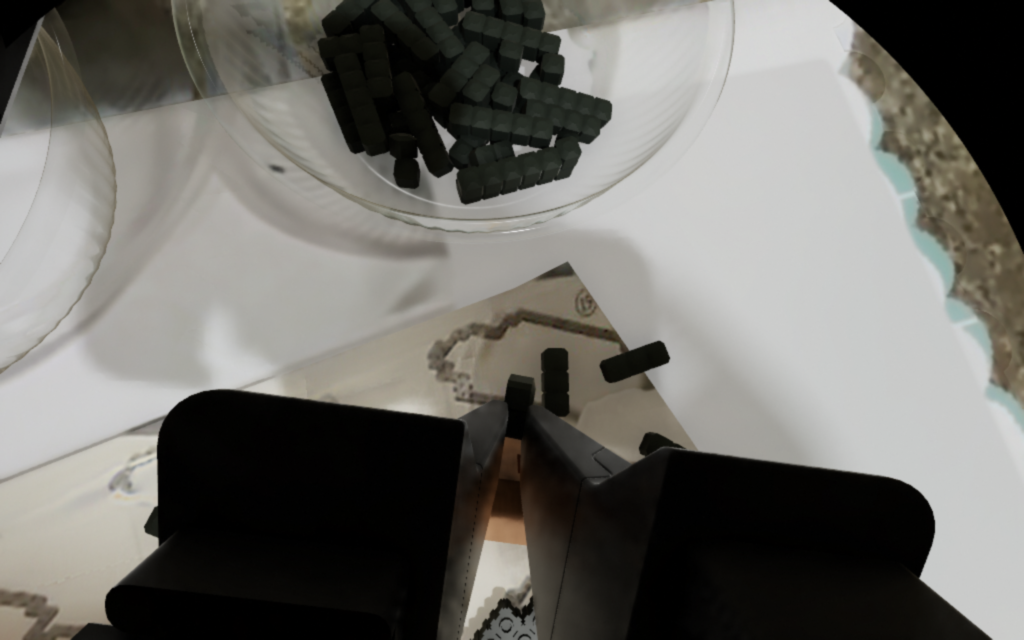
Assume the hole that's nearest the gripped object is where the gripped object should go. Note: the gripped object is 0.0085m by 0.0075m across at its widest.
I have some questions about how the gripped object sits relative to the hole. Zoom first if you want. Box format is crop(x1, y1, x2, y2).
crop(410, 330, 590, 510)
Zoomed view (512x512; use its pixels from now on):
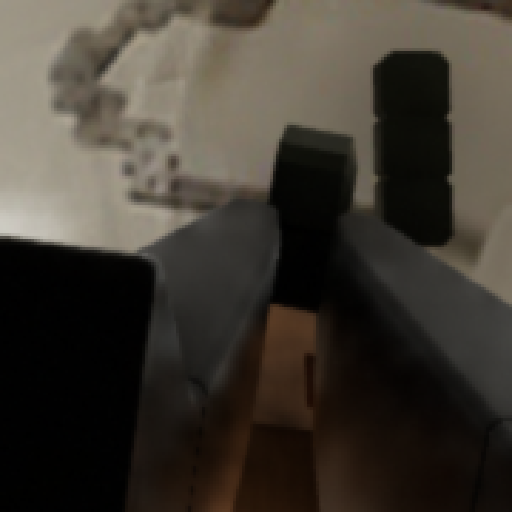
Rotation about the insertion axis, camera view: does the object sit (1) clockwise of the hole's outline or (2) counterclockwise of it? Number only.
1
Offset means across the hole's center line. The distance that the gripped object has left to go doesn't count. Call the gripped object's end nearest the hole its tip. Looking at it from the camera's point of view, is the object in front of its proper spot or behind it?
behind
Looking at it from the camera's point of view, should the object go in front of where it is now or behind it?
front
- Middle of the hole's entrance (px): (352, 385)
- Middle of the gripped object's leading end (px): (296, 295)
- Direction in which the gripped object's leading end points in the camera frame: [-0.15, 0.97, 0.18]
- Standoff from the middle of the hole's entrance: 0.72 cm
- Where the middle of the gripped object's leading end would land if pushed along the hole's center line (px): (285, 363)
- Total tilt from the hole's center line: 0.4°
